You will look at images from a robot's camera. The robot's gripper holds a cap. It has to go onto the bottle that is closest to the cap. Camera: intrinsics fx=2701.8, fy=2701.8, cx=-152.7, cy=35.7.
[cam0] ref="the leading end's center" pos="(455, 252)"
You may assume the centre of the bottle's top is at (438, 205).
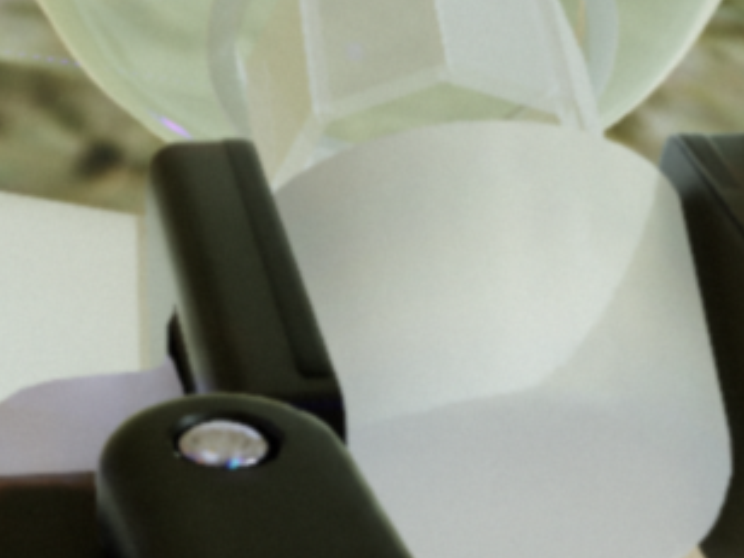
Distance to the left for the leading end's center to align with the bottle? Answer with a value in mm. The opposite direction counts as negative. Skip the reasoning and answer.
1
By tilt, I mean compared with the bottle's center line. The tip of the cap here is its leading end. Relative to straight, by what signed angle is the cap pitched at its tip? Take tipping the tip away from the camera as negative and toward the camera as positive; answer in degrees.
+15.5°
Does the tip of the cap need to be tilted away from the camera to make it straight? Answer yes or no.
yes
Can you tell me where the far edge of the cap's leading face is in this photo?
(476, 366)
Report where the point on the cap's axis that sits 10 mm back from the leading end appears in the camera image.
(478, 389)
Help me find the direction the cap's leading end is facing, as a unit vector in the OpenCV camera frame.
[0.01, -0.78, 0.63]
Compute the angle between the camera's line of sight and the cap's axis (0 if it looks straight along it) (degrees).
56.6°
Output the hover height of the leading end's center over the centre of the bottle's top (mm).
5 mm
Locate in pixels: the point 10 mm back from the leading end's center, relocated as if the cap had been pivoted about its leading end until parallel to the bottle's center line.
(475, 361)
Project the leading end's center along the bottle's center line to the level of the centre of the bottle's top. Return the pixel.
(447, 204)
